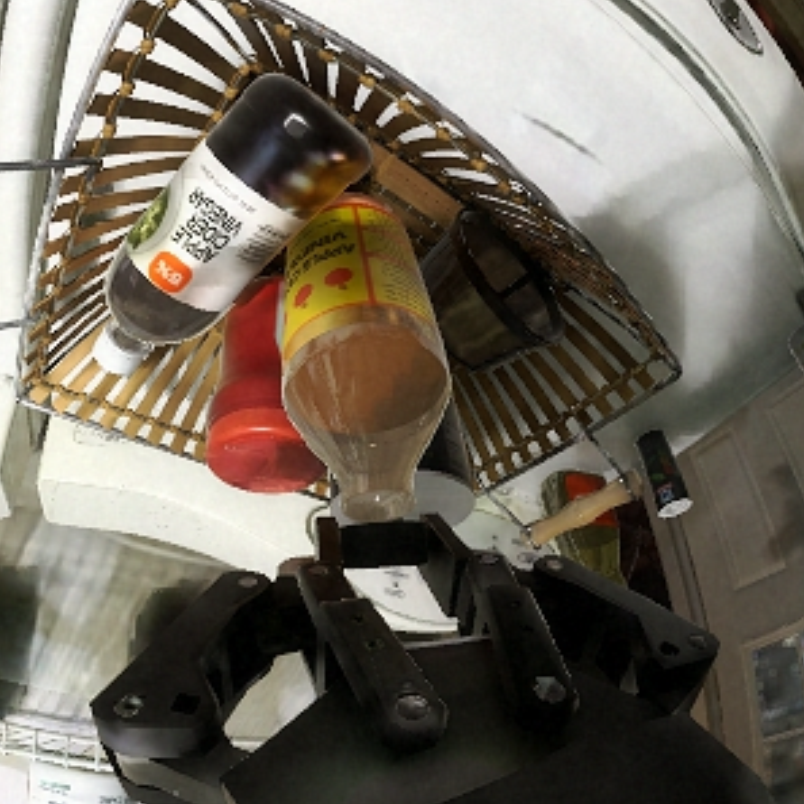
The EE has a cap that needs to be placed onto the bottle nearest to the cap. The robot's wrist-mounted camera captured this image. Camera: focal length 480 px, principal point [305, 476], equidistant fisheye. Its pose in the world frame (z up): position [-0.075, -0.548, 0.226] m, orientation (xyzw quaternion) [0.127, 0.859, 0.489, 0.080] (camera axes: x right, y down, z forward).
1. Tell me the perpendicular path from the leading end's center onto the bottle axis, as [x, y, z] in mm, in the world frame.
[1.1, 2.8, 0.0]

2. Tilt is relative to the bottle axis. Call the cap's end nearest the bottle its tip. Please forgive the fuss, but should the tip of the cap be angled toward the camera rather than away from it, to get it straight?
No

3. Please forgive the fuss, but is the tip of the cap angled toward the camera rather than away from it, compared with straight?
Yes

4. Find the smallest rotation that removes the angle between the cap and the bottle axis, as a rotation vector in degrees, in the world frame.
[19, -3, 0]

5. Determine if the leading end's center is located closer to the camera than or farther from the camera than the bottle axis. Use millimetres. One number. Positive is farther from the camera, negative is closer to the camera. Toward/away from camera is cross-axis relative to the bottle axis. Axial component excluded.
-3

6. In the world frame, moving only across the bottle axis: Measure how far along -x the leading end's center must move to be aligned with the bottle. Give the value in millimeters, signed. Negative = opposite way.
-1

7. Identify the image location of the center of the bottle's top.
[378, 507]

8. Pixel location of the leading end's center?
[381, 525]

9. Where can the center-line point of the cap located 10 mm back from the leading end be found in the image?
[383, 555]

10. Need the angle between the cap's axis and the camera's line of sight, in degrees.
85°

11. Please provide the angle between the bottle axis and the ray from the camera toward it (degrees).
63°

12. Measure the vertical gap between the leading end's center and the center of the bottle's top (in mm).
8 mm

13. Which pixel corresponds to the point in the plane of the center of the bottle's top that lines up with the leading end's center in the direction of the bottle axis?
[380, 503]
